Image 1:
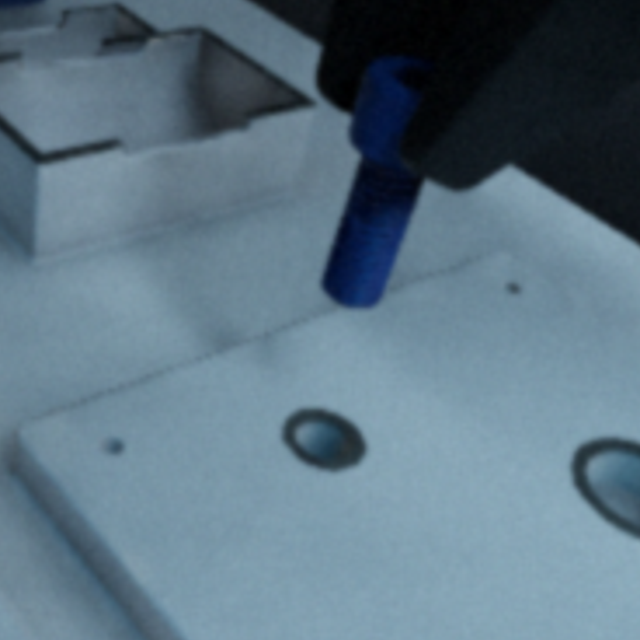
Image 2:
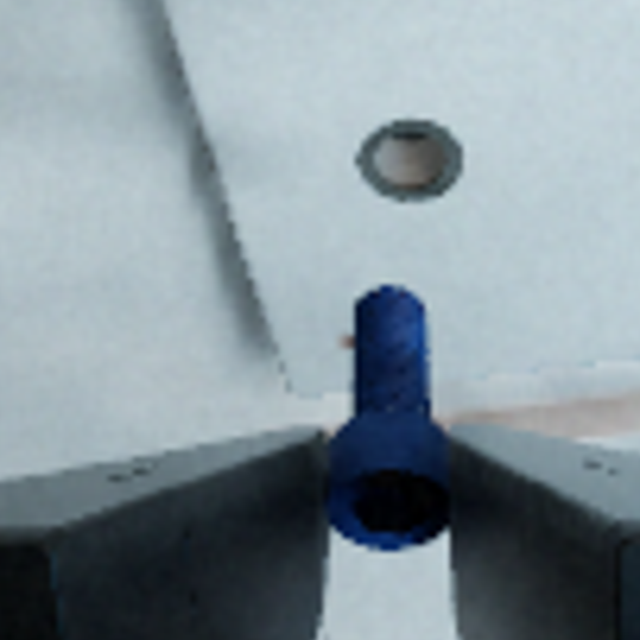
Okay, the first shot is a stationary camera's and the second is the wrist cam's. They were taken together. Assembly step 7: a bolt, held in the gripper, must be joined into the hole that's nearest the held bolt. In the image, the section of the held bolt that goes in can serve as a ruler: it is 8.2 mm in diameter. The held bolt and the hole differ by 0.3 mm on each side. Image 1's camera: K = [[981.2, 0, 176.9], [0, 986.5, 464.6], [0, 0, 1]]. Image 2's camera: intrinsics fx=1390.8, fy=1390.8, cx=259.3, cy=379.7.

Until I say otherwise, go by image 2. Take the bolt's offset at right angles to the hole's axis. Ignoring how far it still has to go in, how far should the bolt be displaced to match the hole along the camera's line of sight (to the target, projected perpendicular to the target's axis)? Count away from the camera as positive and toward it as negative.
-1.9 mm
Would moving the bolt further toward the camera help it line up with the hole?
Yes
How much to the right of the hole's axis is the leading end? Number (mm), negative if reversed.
-2.4
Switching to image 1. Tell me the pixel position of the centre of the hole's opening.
(324, 438)
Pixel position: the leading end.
(350, 292)
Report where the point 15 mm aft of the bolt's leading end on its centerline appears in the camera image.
(385, 189)
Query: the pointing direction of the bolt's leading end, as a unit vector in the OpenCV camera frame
[-0.16, 0.70, 0.70]
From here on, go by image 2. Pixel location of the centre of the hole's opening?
(410, 161)
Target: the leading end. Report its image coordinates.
(390, 312)
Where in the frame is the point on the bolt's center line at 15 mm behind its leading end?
(390, 411)
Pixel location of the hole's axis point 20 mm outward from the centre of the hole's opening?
(411, 270)
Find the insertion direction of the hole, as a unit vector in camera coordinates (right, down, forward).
[0.07, -0.72, 0.69]
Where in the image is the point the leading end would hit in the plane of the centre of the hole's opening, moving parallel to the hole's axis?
(391, 173)
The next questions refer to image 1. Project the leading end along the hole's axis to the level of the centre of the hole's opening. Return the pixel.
(305, 430)
